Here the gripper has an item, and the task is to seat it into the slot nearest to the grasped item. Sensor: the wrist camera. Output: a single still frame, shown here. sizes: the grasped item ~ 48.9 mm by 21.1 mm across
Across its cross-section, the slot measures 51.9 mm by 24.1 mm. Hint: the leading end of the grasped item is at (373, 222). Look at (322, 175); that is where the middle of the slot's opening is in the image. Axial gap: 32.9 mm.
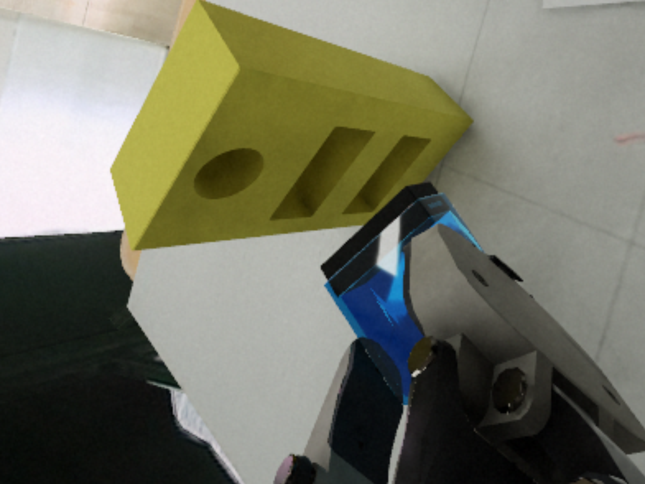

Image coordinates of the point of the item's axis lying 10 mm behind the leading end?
(389, 247)
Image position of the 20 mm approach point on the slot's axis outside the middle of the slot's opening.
(347, 213)
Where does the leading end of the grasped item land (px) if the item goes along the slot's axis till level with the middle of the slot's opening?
(328, 157)
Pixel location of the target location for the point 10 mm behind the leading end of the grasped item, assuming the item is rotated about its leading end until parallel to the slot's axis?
(389, 246)
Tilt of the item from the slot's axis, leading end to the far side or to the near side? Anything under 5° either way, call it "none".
near side
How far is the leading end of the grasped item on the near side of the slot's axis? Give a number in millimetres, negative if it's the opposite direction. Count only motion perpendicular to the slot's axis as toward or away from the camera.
9.1
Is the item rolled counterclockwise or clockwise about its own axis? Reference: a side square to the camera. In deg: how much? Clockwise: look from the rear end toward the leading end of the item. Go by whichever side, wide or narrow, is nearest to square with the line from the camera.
counterclockwise, 32°
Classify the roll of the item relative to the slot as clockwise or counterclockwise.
clockwise
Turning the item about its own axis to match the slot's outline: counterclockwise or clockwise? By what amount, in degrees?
counterclockwise, 2°
